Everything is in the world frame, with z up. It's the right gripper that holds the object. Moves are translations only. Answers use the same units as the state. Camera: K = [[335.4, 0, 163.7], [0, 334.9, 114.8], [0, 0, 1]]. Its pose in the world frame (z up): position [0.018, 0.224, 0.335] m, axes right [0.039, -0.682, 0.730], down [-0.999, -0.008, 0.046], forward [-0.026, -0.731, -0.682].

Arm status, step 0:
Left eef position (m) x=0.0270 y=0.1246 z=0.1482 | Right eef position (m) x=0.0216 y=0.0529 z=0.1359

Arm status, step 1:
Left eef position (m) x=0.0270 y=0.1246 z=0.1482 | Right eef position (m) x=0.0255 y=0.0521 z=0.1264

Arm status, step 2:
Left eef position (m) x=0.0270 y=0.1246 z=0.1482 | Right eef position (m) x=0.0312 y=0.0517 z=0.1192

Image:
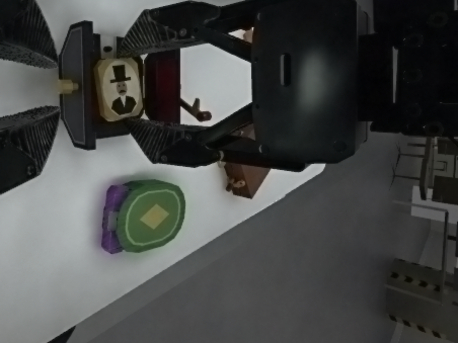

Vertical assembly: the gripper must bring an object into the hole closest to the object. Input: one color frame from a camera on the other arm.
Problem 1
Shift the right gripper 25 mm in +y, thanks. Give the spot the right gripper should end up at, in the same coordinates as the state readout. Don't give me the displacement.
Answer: x=0.0312 y=0.0767 z=0.1192
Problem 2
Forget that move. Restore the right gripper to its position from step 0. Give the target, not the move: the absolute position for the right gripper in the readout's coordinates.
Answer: x=0.0216 y=0.0529 z=0.1359
